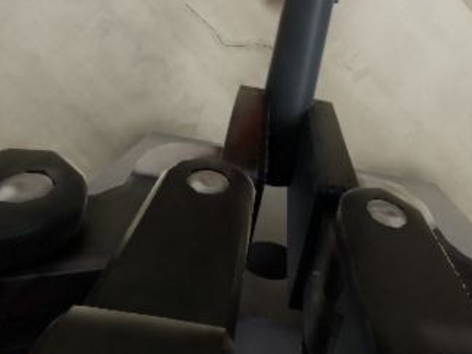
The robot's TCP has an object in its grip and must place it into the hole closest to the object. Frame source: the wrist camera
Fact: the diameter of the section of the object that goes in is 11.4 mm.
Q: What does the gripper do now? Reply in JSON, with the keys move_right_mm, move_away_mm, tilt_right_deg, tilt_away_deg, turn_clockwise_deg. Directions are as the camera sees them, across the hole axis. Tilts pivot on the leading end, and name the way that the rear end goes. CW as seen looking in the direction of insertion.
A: {"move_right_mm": 2.9, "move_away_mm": -5.1, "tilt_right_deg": -1, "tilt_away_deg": -1, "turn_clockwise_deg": 0}
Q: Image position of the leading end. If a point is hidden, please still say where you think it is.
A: (271,176)
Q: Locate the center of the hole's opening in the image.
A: (269,259)
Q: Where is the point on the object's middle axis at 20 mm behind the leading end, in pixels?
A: (290,89)
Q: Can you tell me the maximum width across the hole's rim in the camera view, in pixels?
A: 60
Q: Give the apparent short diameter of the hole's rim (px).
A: 37
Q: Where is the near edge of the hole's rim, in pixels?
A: (266,278)
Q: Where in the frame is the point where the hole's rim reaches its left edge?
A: (240,252)
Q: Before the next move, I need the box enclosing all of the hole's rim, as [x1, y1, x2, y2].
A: [240, 241, 299, 279]
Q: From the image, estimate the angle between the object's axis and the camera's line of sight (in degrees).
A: 69
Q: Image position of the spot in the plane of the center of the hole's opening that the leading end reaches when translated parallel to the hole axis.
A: (258,242)
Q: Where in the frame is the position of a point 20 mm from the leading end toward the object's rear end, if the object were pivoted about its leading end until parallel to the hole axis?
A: (288,88)
